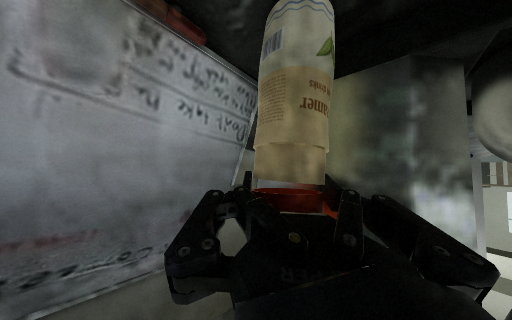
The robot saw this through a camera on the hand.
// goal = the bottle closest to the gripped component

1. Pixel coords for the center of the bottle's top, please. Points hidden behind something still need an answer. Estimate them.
(286, 180)
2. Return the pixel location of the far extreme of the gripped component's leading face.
(285, 188)
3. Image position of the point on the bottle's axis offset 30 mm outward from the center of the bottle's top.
(284, 211)
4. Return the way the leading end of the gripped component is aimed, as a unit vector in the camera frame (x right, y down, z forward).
[0.02, -0.99, 0.11]
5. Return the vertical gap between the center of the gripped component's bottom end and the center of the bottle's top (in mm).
10.6 mm
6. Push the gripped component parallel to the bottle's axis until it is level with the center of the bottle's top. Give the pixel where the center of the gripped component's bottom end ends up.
(286, 180)
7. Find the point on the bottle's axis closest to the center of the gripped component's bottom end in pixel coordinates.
(285, 191)
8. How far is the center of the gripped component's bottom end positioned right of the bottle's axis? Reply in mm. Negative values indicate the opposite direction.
-0.5
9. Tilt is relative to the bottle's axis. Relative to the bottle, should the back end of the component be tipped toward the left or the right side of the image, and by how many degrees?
Toward the left side, 4 degrees
